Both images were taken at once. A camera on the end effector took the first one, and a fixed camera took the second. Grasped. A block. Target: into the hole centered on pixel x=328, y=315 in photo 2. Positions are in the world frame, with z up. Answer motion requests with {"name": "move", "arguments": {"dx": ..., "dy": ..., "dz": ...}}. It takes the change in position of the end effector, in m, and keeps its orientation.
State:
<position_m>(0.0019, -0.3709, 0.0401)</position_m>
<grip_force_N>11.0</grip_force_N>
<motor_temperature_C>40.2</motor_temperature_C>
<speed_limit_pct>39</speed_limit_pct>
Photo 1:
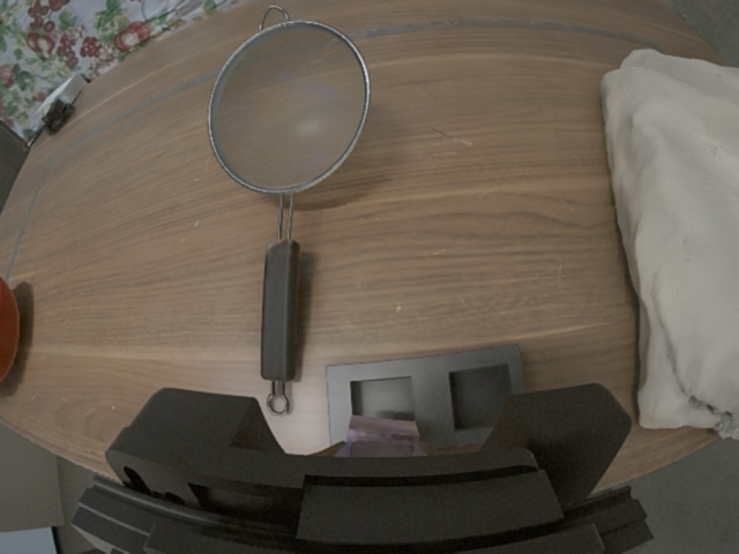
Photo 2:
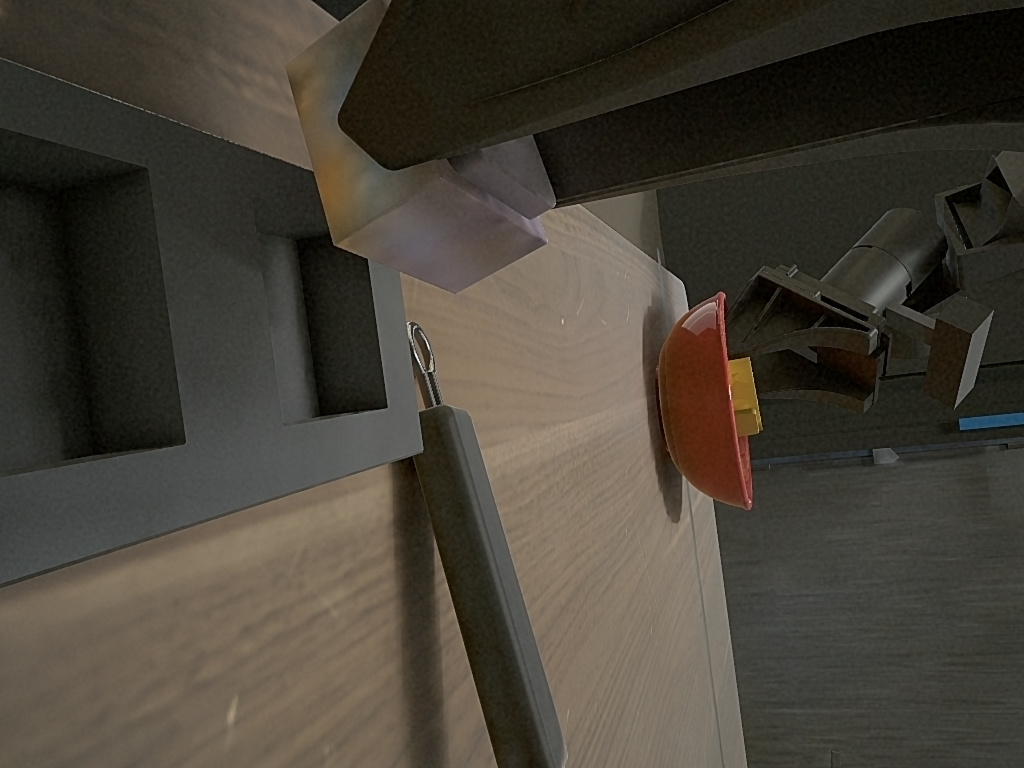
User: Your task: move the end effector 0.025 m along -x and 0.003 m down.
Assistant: {"name": "move", "arguments": {"dx": -0.0250, "dy": 0.0000, "dz": -0.0030}}
